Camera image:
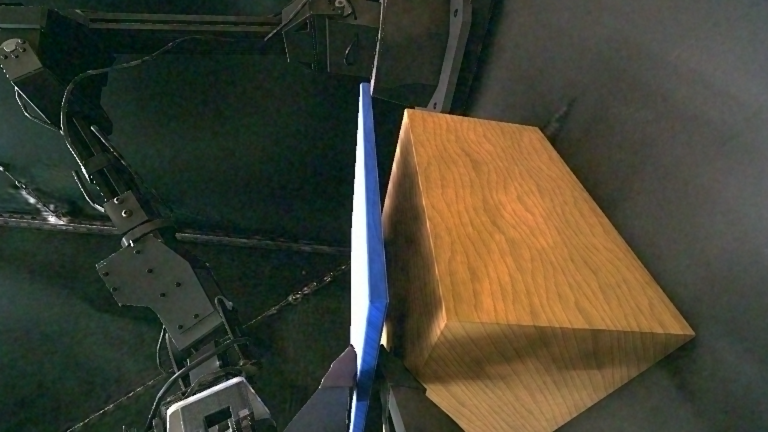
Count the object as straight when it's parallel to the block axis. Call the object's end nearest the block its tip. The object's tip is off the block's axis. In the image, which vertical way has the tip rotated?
Up
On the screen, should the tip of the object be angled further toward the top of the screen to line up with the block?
No
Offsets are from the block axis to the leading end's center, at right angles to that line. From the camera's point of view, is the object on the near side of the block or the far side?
The near side.
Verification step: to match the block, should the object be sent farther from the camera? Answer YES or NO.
YES
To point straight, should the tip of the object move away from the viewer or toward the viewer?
away
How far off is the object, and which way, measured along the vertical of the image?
6.1 mm toward the top
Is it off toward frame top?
Yes
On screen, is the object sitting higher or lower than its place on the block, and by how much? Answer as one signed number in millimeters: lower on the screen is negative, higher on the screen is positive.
+6.1 mm
